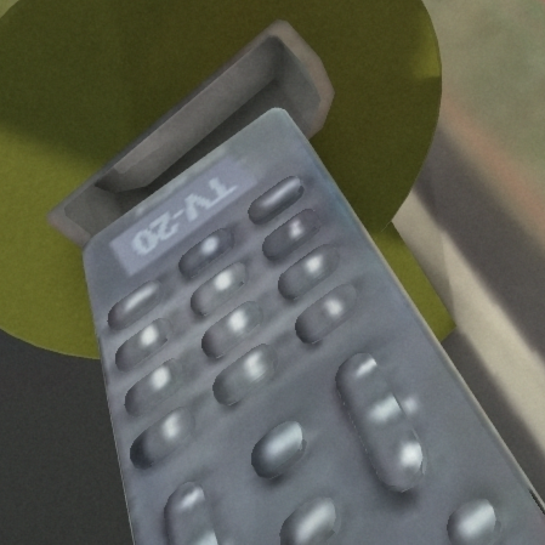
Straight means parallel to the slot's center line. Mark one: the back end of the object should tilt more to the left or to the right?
right
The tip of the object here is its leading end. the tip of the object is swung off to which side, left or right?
right
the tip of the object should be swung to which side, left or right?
left
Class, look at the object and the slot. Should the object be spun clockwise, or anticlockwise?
anticlockwise
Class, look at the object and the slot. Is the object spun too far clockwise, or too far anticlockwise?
clockwise
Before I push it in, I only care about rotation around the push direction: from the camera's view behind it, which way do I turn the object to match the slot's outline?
Counterclockwise
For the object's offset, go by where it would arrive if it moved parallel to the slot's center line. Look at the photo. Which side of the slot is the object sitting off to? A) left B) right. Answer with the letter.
A
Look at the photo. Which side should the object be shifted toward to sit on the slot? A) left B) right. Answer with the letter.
B
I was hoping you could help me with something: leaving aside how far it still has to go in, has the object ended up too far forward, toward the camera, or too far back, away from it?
back
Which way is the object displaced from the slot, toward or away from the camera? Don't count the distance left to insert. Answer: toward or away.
away
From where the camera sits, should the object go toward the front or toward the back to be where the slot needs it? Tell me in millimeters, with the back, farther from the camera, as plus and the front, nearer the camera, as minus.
-7 mm
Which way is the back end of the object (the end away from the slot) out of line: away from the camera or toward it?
Toward it
